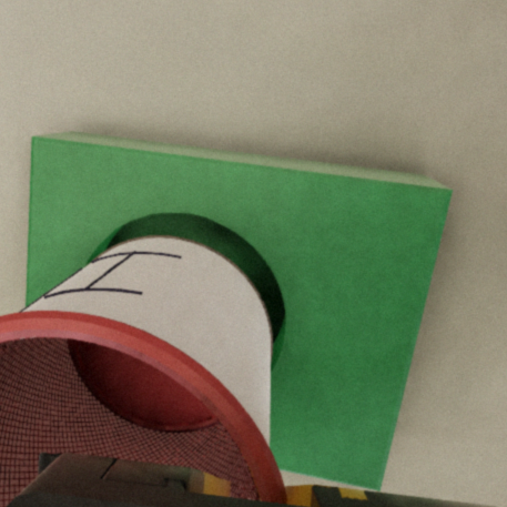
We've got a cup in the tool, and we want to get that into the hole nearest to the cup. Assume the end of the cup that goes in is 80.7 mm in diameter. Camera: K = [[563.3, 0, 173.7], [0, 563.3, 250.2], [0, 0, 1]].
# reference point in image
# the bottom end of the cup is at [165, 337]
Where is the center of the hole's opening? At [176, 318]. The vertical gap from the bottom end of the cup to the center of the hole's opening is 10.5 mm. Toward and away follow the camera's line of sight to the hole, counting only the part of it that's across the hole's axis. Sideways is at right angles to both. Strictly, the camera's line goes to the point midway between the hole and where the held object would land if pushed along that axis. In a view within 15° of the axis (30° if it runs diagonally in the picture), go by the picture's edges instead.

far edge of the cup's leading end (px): [123, 416]
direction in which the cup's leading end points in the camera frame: [0.20, -0.25, 0.95]
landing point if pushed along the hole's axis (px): [171, 326]

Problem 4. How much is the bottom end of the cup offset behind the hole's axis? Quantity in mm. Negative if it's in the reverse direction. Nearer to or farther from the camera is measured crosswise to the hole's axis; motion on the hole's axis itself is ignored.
4.1

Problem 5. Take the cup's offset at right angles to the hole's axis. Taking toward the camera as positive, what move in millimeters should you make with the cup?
4.1 mm
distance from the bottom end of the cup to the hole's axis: 4.1 mm
